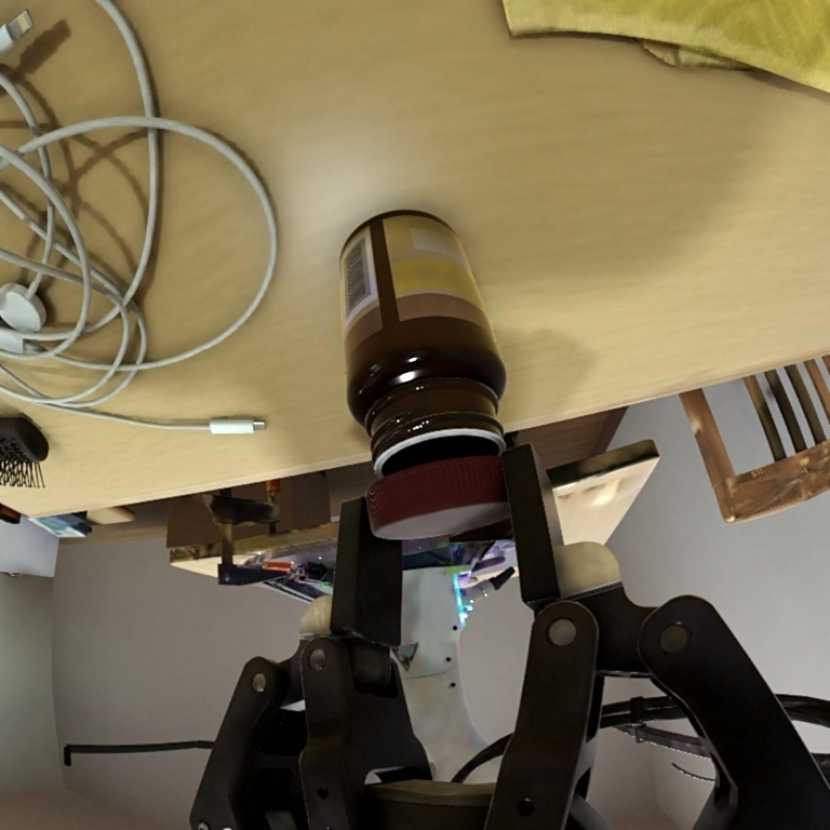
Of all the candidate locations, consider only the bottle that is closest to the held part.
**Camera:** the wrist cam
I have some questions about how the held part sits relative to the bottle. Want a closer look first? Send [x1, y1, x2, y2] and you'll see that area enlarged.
[340, 370, 590, 620]
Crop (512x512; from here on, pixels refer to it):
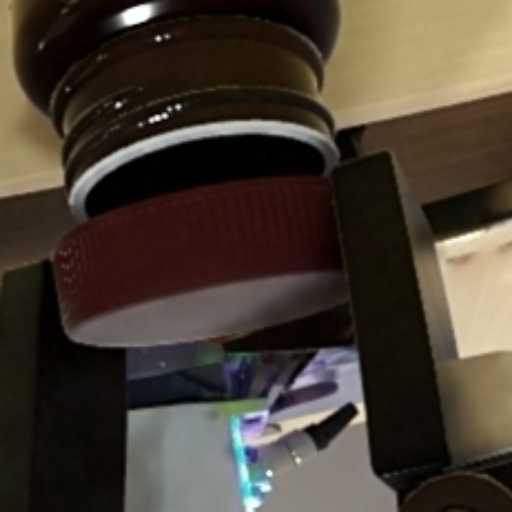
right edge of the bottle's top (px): (341, 166)
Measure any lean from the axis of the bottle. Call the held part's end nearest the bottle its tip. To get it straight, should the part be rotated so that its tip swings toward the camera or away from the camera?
Away from the camera
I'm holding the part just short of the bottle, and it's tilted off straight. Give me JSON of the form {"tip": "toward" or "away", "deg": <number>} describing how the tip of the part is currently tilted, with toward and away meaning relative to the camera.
{"tip": "toward", "deg": 6}
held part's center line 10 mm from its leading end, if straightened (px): (224, 306)
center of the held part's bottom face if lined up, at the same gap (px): (213, 226)
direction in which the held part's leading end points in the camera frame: [-0.16, -0.90, 0.42]
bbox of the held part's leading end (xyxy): [51, 174, 367, 275]
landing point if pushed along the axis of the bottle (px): (204, 199)
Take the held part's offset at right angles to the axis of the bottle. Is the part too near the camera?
No
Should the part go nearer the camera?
Yes
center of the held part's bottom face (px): (210, 233)
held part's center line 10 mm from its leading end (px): (225, 308)
